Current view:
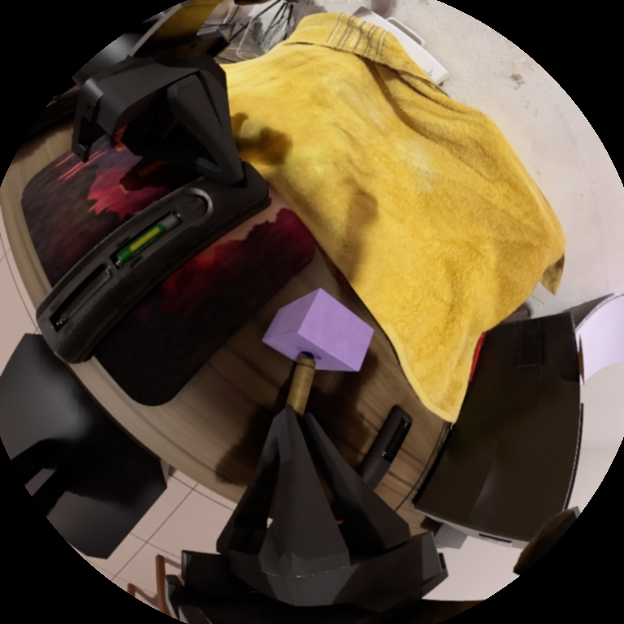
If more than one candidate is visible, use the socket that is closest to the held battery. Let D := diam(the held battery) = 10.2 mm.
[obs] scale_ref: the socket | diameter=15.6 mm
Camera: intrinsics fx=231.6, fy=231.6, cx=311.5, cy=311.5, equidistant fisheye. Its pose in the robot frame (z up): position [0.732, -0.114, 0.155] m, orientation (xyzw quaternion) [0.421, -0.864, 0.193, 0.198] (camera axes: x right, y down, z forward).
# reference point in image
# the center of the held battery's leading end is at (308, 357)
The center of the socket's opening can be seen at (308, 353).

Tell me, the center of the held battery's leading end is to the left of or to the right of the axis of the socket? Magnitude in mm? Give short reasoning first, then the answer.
Leading end at (308, 357), socket at (308, 353)
Gap along the axis ≈ 3.8 mm
Pushed straight in, it lands at (311, 351)
Its miss has a component of 1.3 px to the right
Scale that way ≈ 1.76 px/mm
Offset = 1.3 / 1.76 = 0.7 mm
Answer: Right, 0.7 mm
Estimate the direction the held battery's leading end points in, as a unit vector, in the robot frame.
[0.50, -0.87, -0.08]
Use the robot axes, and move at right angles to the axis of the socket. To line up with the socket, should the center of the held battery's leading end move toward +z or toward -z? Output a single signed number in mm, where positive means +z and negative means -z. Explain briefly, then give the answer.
Move to the right ≈ -0.8 mm, along [-0.84, -0.31, 0.44]
Move further from the camera ≈ 5.0 mm, along [-0.41, -0.16, -0.90]
z: -0.8 × 0.44 + 5.0 × -0.9 = -4.9 mm
Answer: -4.9
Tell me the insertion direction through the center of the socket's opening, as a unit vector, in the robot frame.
[0.35, -0.94, 0.00]
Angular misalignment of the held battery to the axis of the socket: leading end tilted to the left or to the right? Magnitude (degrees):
Left, 10°
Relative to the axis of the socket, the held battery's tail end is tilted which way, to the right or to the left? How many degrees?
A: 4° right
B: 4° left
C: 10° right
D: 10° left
C
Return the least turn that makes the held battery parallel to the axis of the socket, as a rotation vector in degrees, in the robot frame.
[-4, -2, -9]
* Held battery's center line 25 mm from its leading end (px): (296, 401)
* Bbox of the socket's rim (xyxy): [296, 346, 321, 359]
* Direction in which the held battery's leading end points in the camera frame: [0.24, -0.88, 0.41]
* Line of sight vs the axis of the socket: 76°
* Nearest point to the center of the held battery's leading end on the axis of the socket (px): (306, 359)
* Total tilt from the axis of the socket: 10°
